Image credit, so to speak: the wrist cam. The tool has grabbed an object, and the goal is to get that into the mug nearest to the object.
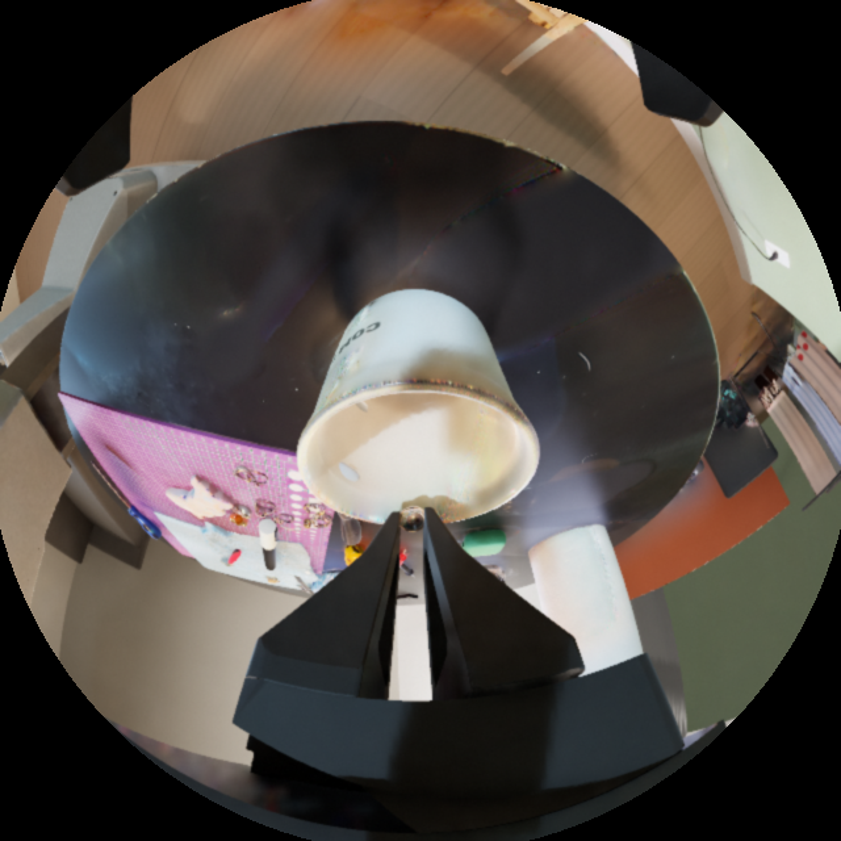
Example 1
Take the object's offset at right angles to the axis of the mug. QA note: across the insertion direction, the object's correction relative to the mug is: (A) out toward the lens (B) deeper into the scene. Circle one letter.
A

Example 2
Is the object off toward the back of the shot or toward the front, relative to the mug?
Toward the back

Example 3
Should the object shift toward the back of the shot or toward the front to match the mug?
Toward the front

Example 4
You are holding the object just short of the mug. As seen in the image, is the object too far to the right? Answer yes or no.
No

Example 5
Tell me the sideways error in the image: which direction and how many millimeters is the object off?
Left, 1.7 mm

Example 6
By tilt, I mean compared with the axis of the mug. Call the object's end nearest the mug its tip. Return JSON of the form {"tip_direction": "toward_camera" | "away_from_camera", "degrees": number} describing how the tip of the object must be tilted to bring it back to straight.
{"tip_direction": "toward_camera", "degrees": 22.9}
